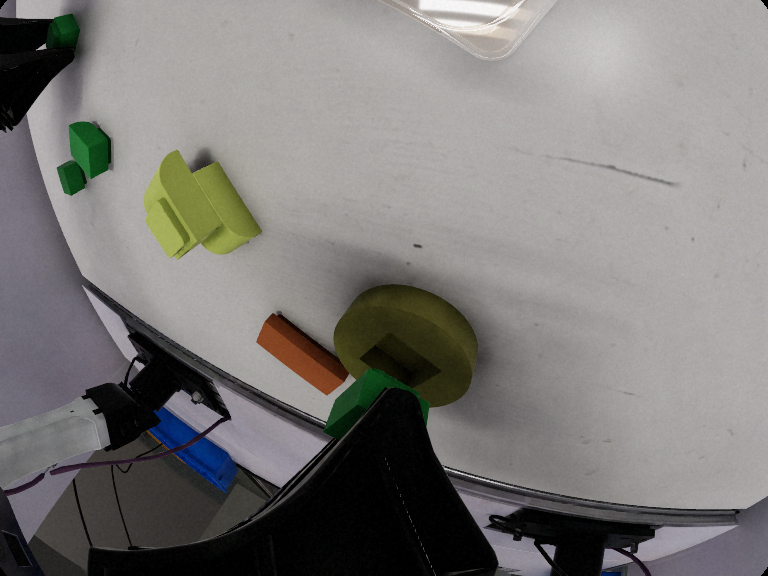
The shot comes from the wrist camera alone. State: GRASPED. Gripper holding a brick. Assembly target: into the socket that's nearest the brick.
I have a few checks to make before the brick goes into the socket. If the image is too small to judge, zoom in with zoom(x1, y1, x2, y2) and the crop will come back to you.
zoom(320, 280, 490, 450)
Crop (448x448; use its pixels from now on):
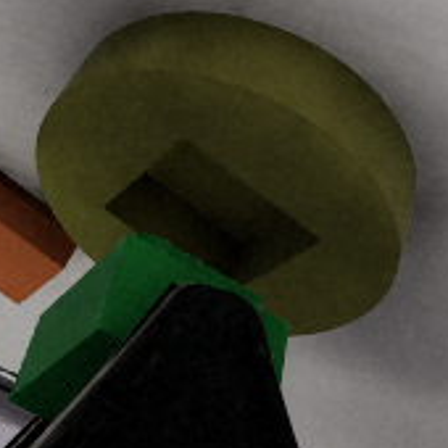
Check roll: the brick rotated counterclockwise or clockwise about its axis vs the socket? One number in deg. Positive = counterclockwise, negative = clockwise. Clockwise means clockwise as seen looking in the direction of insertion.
0
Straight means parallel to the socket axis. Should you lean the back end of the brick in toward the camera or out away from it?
away
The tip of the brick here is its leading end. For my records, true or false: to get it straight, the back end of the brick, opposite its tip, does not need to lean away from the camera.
False
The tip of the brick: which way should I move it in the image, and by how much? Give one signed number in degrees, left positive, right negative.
-9°
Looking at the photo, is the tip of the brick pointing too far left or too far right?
It's pointing too far left.
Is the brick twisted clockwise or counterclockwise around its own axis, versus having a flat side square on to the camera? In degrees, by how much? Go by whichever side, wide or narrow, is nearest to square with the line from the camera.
clockwise, 24°
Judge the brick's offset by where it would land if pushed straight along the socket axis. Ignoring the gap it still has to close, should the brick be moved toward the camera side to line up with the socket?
No
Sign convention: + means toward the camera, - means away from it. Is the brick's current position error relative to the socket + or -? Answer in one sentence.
The error is +.
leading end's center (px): (165, 298)
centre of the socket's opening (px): (207, 224)
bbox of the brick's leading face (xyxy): [66, 225, 272, 360]
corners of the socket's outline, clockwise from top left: (102, 207), (184, 136), (322, 240), (226, 296)
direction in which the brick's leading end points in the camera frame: [0.19, -0.54, 0.82]
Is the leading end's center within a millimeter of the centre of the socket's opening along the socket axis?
no
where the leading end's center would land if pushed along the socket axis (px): (209, 209)
